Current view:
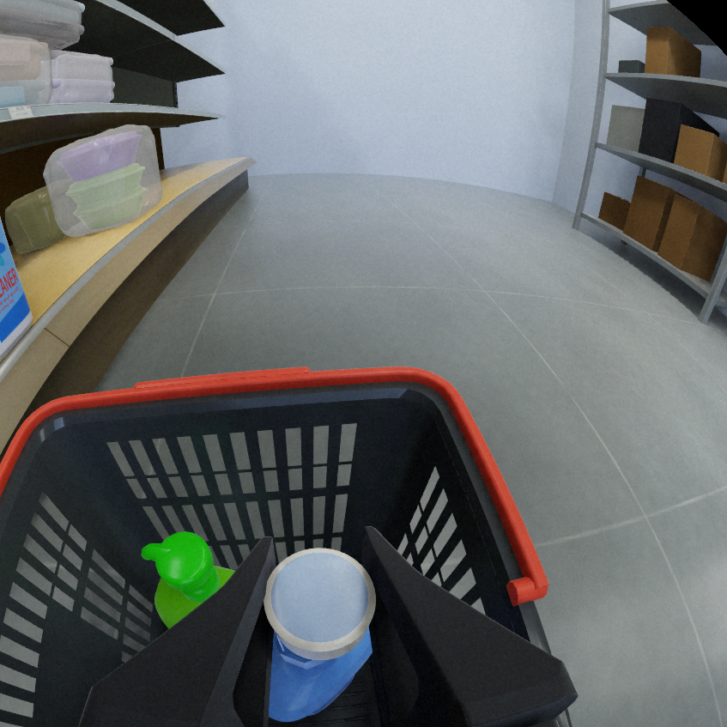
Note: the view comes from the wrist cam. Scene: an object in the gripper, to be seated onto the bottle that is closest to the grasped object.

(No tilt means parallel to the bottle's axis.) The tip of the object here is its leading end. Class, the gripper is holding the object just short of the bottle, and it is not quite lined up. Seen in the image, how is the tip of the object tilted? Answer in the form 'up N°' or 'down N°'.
up 1.6°

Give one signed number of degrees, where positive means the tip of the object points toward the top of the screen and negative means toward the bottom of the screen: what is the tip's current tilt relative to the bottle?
1.6

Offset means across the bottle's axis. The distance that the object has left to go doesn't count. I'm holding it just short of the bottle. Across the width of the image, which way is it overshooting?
To the right.

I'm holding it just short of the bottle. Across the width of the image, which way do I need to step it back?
To the left.
